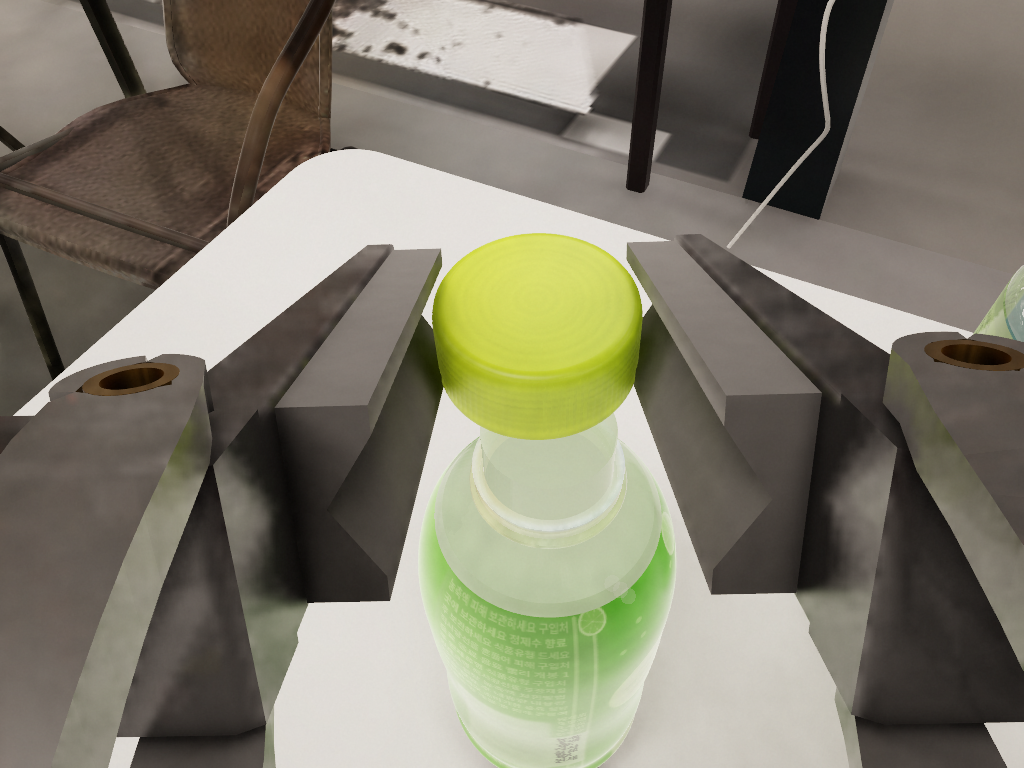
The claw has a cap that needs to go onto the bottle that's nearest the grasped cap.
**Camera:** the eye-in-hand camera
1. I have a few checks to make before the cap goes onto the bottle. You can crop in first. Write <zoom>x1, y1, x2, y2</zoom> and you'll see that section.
<zoom>250, 190, 730, 670</zoom>
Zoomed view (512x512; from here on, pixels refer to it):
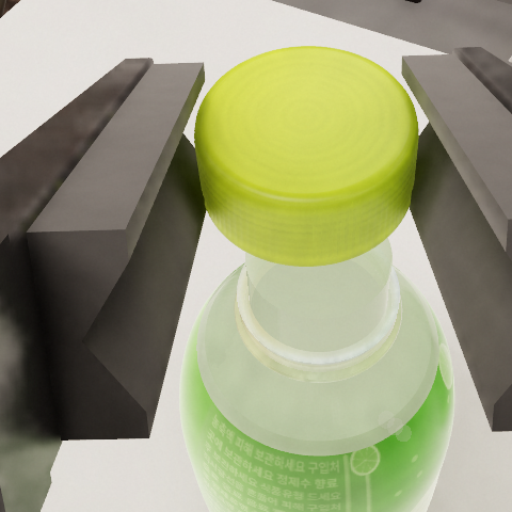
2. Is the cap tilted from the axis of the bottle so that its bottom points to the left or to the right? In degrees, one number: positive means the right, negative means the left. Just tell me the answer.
0.8
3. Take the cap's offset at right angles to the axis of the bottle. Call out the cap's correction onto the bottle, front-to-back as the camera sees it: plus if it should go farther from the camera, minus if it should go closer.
+5.4 mm
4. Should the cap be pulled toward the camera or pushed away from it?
pushed
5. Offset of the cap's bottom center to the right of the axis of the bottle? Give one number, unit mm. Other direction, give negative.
-1.9
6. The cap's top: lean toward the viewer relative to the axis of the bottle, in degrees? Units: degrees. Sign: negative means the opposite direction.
0.7
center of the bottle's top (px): (318, 254)
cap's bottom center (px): (307, 178)
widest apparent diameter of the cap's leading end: 212 px
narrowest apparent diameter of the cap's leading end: 163 px
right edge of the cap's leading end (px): (413, 178)
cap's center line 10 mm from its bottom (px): (305, 131)
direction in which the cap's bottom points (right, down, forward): [0.04, 0.61, 0.79]
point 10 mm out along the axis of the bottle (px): (319, 219)
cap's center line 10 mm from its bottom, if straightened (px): (306, 130)
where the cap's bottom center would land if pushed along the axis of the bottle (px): (307, 280)
